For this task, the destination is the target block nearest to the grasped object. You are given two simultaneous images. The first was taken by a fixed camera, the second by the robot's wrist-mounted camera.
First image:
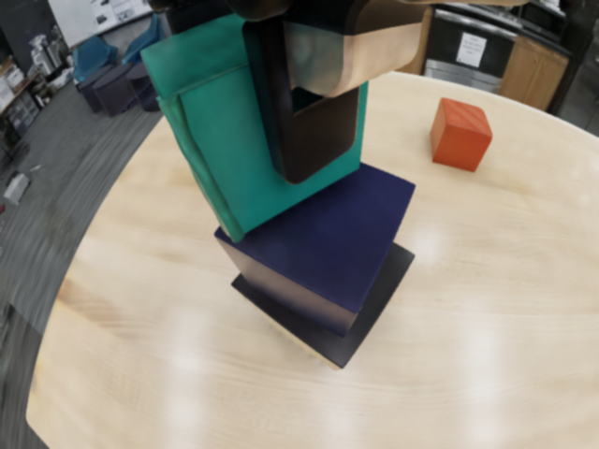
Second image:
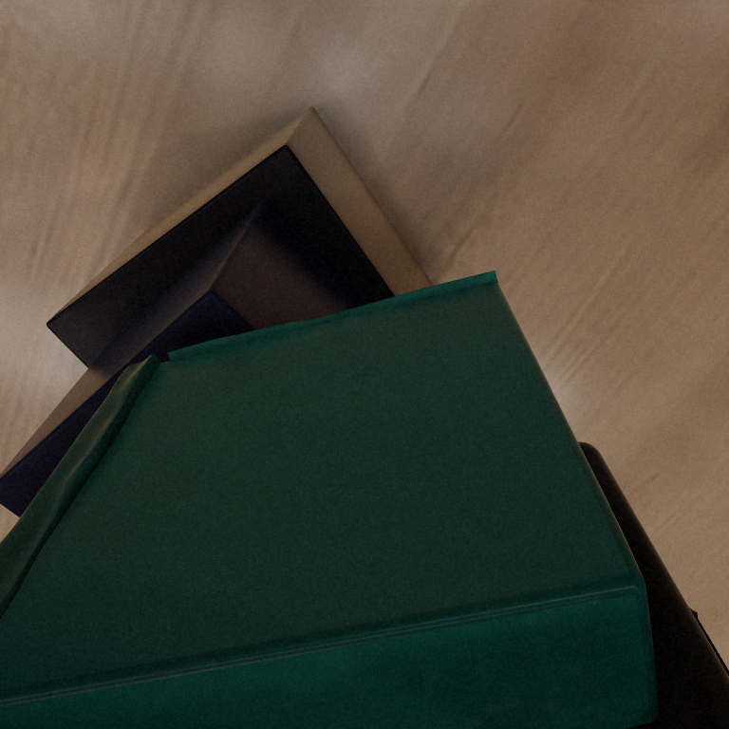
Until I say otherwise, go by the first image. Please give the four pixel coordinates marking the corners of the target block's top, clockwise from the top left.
(294,137), (417,183), (357,315), (210,233)

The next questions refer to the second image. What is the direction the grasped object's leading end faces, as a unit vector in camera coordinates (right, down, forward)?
[0.01, -0.47, 0.88]

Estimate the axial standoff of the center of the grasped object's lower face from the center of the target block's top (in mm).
5.9 mm

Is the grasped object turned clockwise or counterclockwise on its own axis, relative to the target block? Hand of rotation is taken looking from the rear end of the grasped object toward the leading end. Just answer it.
Clockwise

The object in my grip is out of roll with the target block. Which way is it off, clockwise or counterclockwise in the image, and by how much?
Clockwise, by 25.4°.

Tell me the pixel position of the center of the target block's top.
(219,508)

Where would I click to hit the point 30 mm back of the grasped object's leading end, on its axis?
(345,670)

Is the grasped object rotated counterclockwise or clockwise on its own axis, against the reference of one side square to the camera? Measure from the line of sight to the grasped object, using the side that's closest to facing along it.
Counterclockwise

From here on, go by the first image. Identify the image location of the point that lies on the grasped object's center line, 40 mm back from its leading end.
(237,48)

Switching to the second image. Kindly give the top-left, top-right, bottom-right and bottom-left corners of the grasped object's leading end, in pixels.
(122,360), (494,265), (550,558), (252,615)

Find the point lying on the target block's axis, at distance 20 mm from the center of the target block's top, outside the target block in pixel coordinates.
(185,618)

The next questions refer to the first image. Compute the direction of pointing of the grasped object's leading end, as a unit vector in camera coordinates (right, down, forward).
[0.08, 0.52, 0.85]

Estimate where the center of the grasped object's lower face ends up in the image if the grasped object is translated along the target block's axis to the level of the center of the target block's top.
(267,172)

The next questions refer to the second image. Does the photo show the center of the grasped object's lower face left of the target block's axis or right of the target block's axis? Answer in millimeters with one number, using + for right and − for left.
17.4

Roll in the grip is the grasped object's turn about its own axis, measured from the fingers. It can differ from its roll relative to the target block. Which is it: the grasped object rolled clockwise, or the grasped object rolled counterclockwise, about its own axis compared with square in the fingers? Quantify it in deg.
Clockwise, 5.4°

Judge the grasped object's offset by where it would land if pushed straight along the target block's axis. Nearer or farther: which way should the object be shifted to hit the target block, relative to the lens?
Farther

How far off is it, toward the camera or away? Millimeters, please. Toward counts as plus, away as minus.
+15.9 mm

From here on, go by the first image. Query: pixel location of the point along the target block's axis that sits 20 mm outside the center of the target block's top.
(318,160)

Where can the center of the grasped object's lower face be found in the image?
(264,161)

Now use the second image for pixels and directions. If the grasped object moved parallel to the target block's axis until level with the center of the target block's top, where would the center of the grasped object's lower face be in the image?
(355,441)

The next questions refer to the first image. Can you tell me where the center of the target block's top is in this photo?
(320,206)

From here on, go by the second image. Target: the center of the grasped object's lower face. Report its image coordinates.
(354,467)
